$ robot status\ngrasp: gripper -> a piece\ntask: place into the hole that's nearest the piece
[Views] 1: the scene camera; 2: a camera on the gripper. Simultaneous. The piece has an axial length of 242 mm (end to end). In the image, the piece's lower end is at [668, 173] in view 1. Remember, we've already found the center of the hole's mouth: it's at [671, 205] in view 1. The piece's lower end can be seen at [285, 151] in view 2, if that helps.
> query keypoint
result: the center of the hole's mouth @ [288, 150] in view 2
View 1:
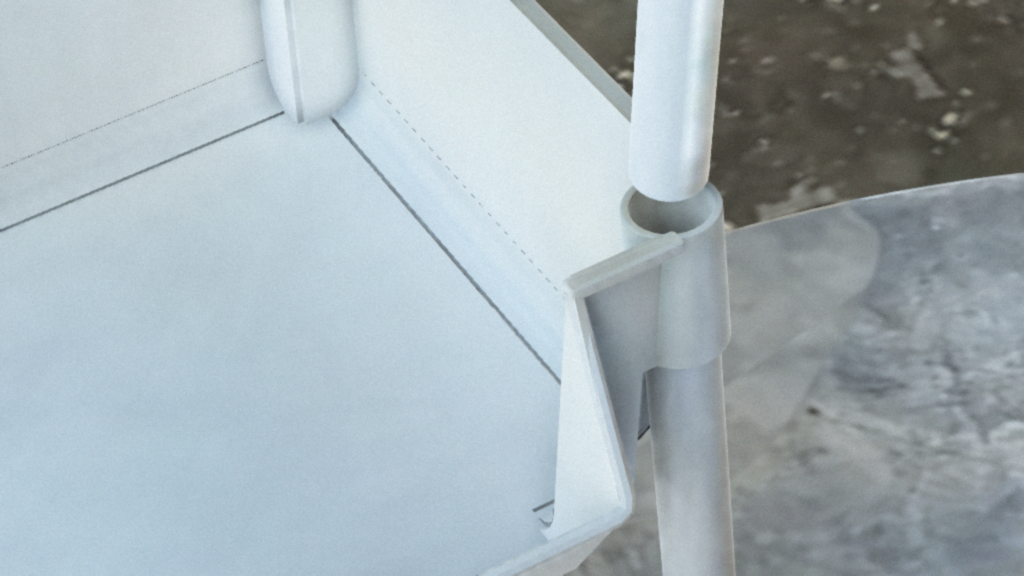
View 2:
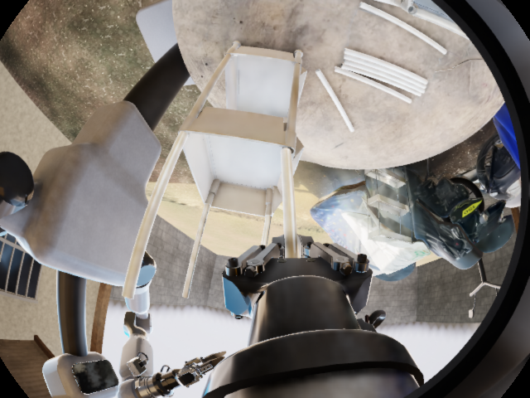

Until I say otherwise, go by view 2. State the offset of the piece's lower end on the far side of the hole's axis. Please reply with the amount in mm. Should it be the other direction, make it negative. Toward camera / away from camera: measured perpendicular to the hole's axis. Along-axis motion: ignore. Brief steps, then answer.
View 2: leading end at [285, 151], hole at [288, 150]
View 1: leading end at [668, 173], hole at [671, 205]
Let g be the gap along the axis, d the offset away from view 2's camera, and s the offset to the right in view 2
s ≈ -3.8 mm
In view 2 it looks 1.1 mm out along the axis: 0.77 g + 0.64 d + 0.01 s = 1.1
In view 1 it looks 5.7 mm out along the axis: 0.75 g - 0.37 d - 0.54 s = 5.7
Solving: g = 3.6 mm, d = -2.6 mm
=> -2.6
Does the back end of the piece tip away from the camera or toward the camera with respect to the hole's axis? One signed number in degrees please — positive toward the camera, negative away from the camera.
1
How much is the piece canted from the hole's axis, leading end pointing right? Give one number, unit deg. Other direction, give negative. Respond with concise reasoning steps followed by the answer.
Leading end at [285, 151]
50 mm back along its center line: [287, 182]
If it were straight, that would be at [281, 182]
The difference has a component of 6.0 px right
At about 0.81 px/mm, that's 6.0 / 0.81 = 7.4 mm
Its back end leans asin(7.4 / 50) = 9° that way, so its leading end points left
=> -9
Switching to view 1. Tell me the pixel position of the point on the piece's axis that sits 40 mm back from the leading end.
[680, 9]
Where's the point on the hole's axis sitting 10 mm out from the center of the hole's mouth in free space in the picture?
[667, 162]
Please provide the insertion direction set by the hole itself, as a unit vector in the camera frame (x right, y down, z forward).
[0.09, 0.73, 0.67]
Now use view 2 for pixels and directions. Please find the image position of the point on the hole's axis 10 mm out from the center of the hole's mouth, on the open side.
[287, 156]
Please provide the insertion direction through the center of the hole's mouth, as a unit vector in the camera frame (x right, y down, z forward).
[0.15, -0.89, 0.44]
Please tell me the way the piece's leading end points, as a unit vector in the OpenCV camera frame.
[0.00, -0.89, 0.46]
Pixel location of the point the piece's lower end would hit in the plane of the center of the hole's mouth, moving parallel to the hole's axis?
[285, 149]
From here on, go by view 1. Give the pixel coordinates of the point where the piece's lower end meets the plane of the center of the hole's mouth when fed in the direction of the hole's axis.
[669, 188]
